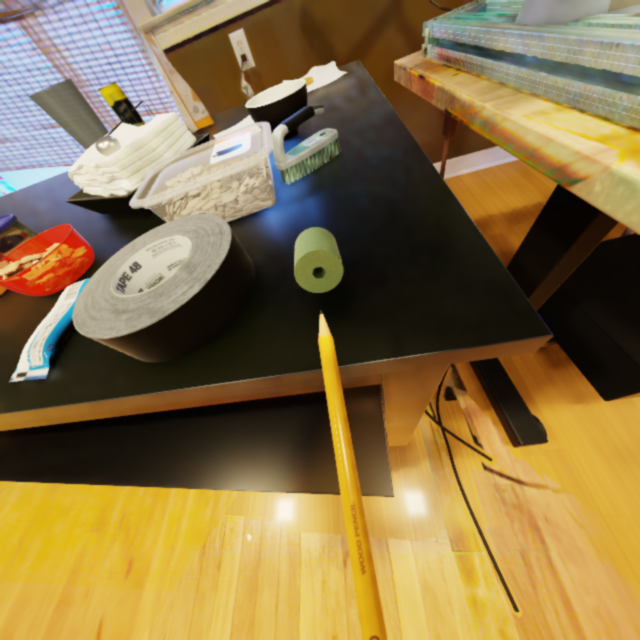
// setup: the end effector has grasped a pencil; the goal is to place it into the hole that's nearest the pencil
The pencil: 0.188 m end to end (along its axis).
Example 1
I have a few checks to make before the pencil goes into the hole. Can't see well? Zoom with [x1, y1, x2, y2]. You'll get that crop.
[230, 220, 380, 370]
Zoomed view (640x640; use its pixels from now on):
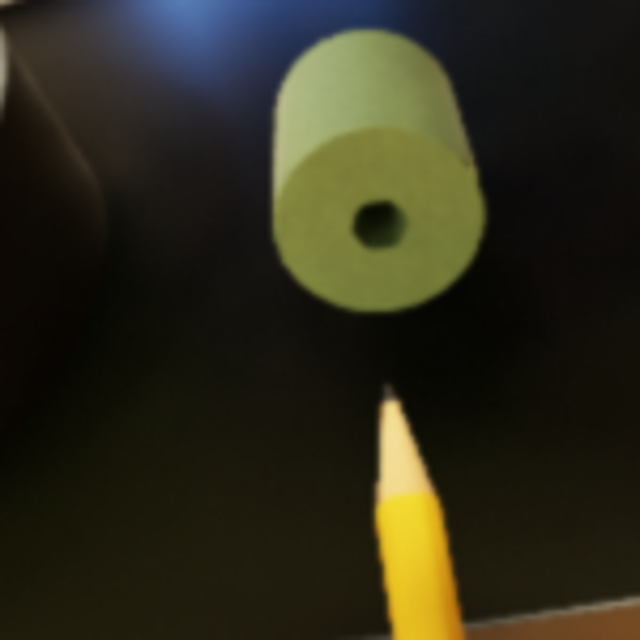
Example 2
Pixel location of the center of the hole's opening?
(379, 225)
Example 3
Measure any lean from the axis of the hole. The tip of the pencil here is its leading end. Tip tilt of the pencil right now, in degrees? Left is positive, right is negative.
+2°
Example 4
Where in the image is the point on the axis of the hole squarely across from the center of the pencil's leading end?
(403, 404)
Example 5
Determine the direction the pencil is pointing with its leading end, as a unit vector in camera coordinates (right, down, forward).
[-0.14, -0.88, 0.46]
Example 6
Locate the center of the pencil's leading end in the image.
(387, 384)
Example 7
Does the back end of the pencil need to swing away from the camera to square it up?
No
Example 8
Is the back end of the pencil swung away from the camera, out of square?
Yes
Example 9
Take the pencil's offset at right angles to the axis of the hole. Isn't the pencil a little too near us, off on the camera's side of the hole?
Yes
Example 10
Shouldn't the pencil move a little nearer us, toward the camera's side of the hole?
No
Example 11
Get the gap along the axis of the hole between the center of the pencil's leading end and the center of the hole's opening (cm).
4.56 cm
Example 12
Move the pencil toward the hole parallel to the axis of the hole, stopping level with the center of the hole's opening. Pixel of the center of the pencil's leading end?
(367, 207)
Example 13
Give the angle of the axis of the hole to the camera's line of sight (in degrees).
31°
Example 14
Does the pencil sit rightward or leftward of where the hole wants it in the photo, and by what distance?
Leftward, 1.7 mm
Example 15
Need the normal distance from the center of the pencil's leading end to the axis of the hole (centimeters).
0.41 cm
